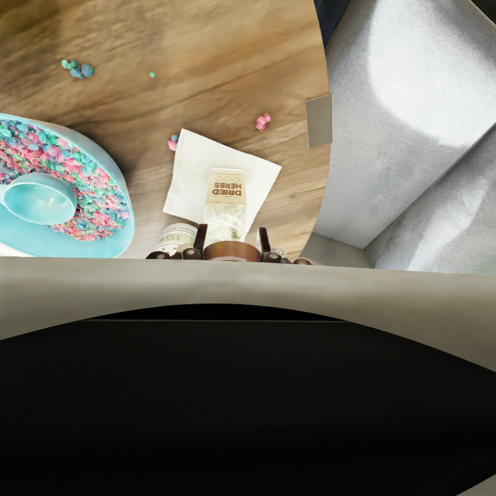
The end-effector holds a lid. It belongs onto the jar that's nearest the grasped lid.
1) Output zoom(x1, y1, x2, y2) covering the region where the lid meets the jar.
zoom(140, 160, 320, 340)
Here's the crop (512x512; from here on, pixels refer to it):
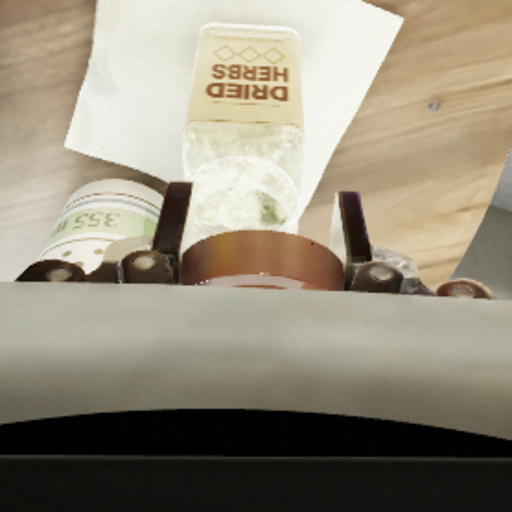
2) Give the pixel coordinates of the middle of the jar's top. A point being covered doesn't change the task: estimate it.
[240, 224]
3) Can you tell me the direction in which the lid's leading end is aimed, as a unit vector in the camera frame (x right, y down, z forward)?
[0.01, -0.86, 0.51]
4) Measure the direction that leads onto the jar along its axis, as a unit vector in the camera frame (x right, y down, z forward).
[-0.03, -0.69, 0.72]
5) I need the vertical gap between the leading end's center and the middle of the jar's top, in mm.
40.7
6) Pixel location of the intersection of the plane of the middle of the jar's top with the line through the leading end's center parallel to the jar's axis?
[263, 179]
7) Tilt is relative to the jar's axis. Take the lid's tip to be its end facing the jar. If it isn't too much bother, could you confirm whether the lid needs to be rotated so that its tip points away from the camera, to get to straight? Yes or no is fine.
Yes
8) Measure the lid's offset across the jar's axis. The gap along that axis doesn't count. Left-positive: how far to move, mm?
6.8 mm
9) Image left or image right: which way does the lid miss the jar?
Image right
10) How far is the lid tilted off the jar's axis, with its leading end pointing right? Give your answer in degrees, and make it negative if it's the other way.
1
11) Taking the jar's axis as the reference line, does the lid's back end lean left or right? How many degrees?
1° left
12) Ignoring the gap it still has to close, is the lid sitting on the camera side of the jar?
Yes
